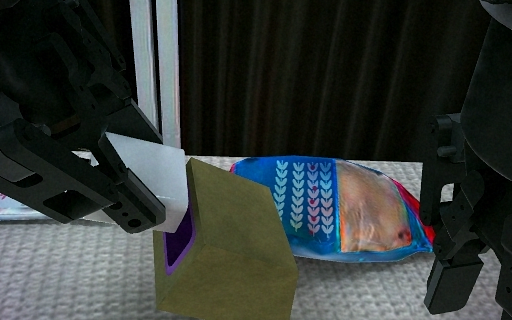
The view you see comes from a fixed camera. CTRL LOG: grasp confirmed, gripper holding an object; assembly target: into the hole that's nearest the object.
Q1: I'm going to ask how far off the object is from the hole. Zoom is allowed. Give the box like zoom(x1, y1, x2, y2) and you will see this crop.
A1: zoom(50, 60, 300, 310)
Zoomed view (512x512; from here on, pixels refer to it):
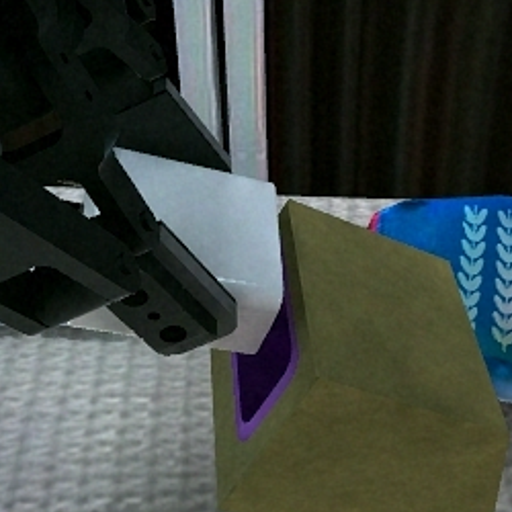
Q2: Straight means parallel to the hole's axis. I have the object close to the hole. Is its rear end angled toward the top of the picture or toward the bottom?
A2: Bottom
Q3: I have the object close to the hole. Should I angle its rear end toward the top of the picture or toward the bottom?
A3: Top
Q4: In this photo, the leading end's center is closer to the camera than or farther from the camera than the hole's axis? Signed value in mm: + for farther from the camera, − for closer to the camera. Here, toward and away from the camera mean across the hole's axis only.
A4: 0
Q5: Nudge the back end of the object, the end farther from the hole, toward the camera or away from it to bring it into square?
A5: Toward the camera
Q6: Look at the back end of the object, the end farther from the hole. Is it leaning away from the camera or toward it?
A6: Away
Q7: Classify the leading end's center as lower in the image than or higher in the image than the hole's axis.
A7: higher
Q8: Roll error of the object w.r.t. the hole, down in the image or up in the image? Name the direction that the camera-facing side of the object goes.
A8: down
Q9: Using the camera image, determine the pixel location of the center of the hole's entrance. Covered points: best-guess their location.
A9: (260, 331)
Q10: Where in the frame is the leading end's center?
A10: (264, 266)
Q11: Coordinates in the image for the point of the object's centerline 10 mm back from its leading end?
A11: (229, 259)
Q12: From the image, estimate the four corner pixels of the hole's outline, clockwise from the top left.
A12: (276, 239), (293, 361), (242, 431), (232, 305)
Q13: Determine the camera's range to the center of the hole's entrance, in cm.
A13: 28.7 cm
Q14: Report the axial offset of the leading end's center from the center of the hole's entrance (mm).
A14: 6
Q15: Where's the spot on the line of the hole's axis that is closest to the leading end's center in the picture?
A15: (242, 325)
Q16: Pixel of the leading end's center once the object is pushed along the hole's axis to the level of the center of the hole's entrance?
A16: (281, 272)
